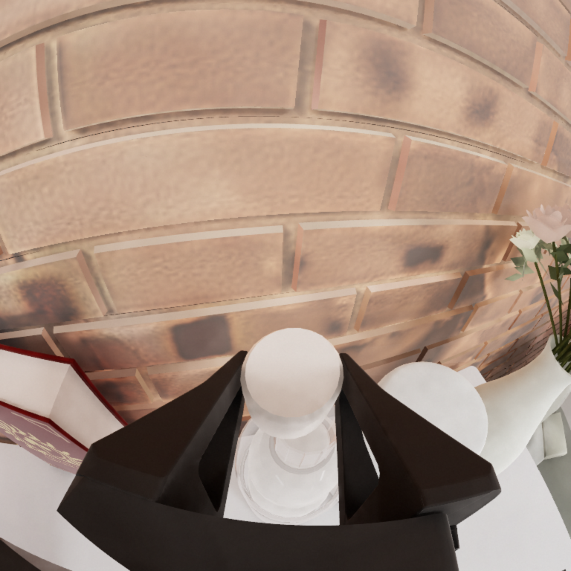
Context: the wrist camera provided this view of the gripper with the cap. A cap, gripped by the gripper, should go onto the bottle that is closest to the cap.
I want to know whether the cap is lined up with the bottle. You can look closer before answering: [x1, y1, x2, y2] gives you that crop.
[190, 330, 370, 510]
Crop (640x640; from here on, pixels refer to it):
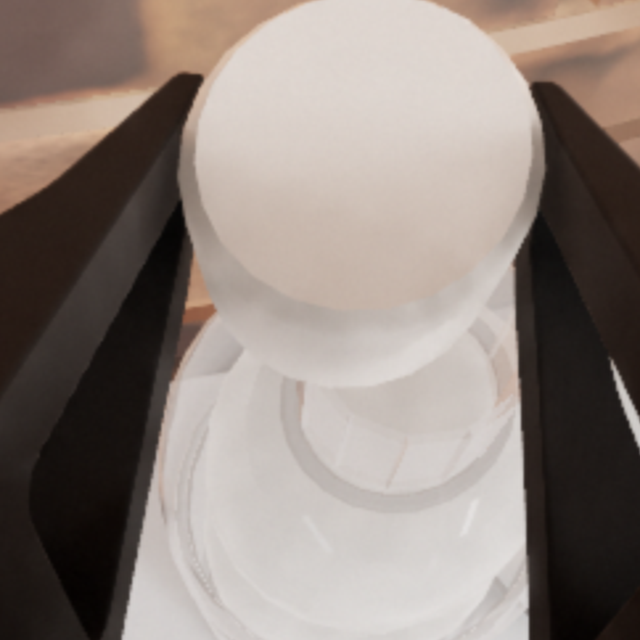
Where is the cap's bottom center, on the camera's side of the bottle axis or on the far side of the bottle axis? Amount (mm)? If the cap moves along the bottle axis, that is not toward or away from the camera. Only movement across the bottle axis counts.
Far side, 2.6 mm
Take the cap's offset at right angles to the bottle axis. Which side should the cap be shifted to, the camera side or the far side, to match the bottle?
The camera side, 2.6 mm.
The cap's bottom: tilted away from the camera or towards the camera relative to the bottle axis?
Away
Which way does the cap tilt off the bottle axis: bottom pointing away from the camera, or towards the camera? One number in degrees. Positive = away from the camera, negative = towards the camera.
10
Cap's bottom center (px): (352, 236)
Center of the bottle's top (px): (420, 333)
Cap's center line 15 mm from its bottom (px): (357, 195)
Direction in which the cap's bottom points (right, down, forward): [-0.03, 0.64, 0.77]
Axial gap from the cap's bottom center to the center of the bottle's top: 18.4 mm
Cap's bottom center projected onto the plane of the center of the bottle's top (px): (342, 297)
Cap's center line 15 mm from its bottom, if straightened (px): (362, 174)
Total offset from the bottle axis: 11.6 mm
